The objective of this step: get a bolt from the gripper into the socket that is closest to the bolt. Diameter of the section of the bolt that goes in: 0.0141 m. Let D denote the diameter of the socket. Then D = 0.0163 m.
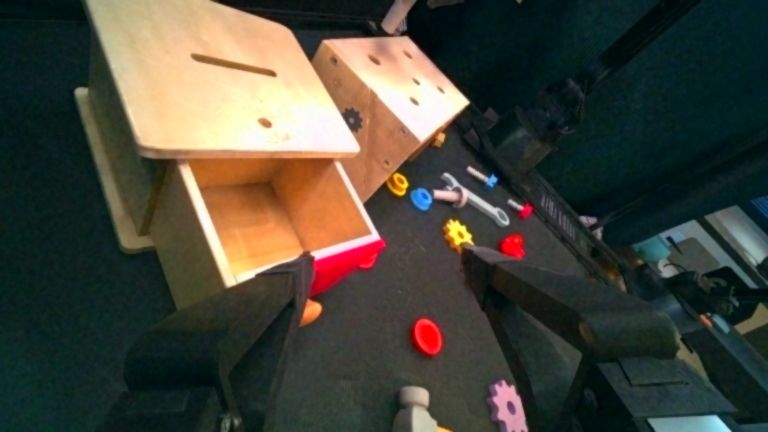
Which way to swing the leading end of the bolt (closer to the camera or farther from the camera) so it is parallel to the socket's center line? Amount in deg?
1° closer
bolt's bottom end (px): [386, 29]
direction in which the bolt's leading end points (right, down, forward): [-0.58, 0.53, 0.62]
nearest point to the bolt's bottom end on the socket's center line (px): [390, 35]
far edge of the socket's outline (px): [375, 57]
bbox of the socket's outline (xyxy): [367, 53, 380, 65]

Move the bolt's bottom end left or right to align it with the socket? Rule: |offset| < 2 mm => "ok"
right

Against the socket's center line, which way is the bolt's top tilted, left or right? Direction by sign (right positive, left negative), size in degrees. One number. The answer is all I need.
0
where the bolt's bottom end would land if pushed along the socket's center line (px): [370, 53]
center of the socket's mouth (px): [374, 59]

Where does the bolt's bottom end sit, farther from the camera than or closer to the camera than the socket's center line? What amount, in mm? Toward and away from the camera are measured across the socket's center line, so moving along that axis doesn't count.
Can't tell exactly from this view: somewhere between 1.0 mm closer and 11.0 mm farther. I'd look again from closer, or from another side.
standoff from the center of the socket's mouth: 28.3 mm
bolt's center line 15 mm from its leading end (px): [395, 15]
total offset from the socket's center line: 9.1 mm
